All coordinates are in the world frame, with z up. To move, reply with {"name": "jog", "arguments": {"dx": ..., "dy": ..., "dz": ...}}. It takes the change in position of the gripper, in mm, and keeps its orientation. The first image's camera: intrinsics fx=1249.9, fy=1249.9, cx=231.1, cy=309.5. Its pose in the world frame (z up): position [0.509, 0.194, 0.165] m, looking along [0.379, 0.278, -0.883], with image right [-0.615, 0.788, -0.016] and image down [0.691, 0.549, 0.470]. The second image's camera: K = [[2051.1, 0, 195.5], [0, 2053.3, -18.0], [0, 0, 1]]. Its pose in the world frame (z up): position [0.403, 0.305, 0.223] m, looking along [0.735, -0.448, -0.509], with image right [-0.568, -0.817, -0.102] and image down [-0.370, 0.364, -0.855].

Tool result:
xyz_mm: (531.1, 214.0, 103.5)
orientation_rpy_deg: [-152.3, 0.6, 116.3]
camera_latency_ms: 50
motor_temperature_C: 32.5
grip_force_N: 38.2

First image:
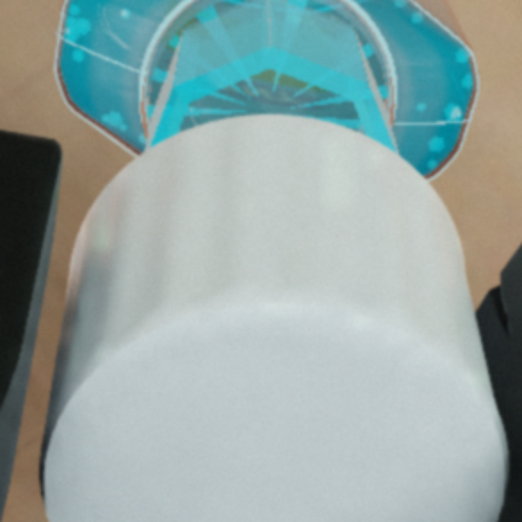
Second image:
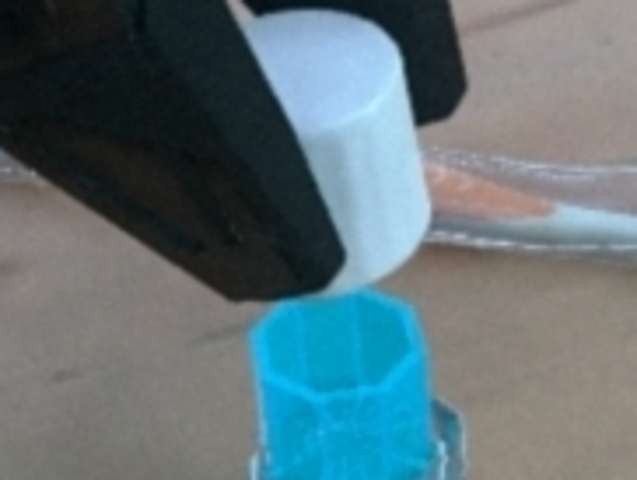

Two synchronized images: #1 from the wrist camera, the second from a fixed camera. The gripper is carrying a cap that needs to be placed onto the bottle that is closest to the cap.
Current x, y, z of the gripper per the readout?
(531.1, 214.0, 103.5)

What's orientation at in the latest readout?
[-152.3, 0.6, 116.3]

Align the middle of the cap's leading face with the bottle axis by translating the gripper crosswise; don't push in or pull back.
{"name": "jog", "arguments": {"dx": -1.6, "dy": -0.7, "dz": 0.0}}

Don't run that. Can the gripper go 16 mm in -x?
{"name": "jog", "arguments": {"dx": -16.0, "dy": 0.0, "dz": 0.0}}
